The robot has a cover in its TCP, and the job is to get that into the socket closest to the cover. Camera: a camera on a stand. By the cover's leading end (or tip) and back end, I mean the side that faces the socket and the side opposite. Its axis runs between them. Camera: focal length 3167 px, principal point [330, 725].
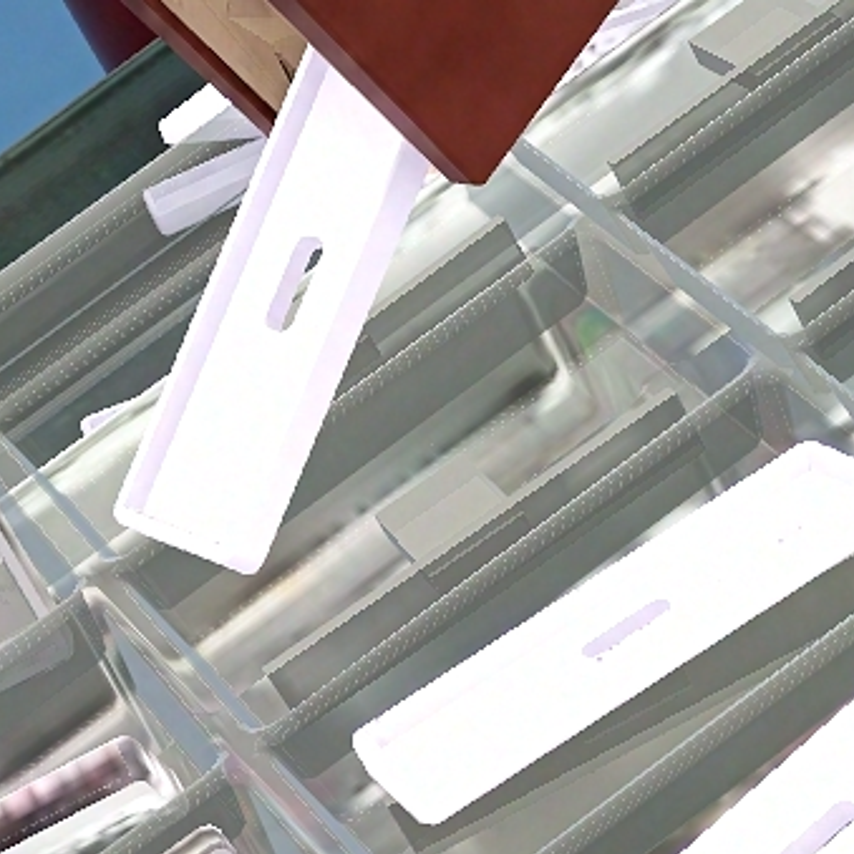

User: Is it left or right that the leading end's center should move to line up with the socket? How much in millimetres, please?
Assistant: 1.0 mm right
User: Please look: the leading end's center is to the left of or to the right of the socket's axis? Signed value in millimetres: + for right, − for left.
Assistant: -1.0
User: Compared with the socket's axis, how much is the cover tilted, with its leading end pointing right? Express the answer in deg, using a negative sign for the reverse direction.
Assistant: 23
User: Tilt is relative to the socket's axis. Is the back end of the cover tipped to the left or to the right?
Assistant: left
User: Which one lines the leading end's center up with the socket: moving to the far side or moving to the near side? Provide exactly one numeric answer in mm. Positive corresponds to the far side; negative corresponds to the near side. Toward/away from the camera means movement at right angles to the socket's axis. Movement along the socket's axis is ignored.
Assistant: 1.8
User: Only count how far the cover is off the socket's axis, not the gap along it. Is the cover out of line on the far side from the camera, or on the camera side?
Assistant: On the camera side, 1.8 mm.
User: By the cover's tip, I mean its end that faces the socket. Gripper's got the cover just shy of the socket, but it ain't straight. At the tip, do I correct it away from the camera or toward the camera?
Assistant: Toward
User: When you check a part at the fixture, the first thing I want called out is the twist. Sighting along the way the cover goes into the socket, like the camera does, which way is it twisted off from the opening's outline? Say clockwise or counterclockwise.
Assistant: counterclockwise
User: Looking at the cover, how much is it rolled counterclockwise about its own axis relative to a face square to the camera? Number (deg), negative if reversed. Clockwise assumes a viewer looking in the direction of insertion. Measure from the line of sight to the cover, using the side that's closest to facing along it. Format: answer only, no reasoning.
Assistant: 9
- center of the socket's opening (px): [427, 469]
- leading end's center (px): [310, 292]
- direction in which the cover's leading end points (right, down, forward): [0.64, 0.26, 0.72]
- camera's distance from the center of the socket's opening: 21.4 cm
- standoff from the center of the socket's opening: 18.9 mm
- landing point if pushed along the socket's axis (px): [422, 491]
